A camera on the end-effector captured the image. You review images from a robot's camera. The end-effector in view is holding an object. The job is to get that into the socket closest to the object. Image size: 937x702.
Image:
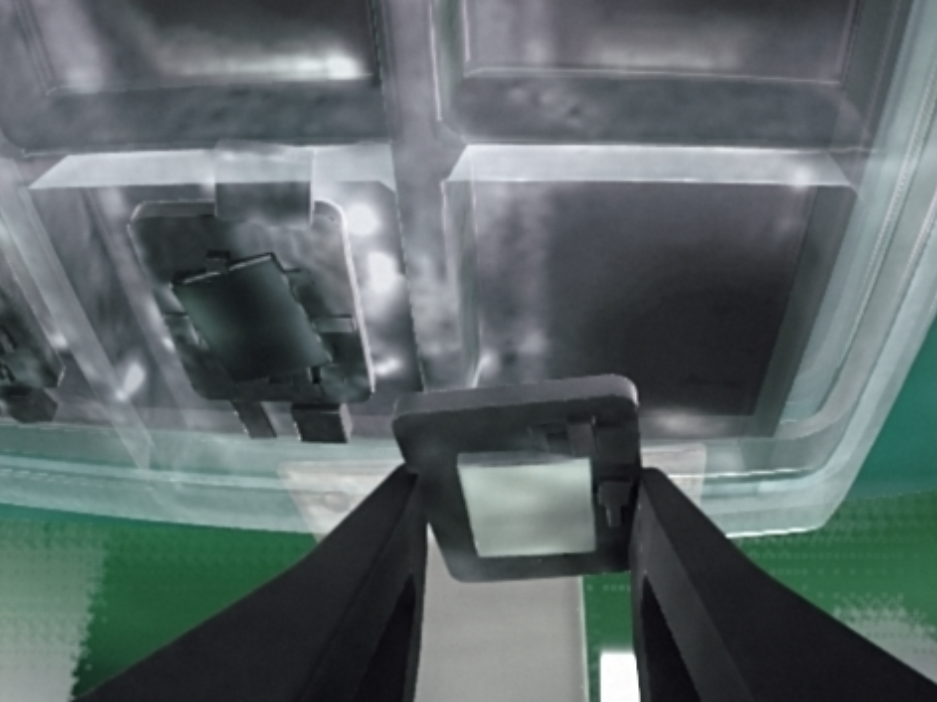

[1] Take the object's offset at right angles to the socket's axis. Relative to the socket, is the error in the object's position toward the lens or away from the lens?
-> Away from the lens

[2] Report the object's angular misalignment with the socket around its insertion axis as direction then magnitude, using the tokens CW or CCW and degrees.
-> CCW 9

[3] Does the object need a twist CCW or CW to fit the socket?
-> It needs a 9° twist CW.

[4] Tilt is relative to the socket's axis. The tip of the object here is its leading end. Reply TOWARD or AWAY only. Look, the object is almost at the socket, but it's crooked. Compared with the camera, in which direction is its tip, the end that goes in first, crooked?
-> AWAY

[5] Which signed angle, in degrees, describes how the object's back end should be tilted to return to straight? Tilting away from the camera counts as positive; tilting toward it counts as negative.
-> +6°

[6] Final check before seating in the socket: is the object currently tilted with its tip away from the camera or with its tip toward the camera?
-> It is tilted with its tip 6° away from the camera.

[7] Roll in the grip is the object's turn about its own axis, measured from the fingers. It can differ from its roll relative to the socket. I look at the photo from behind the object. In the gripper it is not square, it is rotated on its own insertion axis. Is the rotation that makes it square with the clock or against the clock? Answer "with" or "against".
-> with

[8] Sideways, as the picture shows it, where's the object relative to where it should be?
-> Too far left

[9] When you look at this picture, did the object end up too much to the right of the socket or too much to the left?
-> left
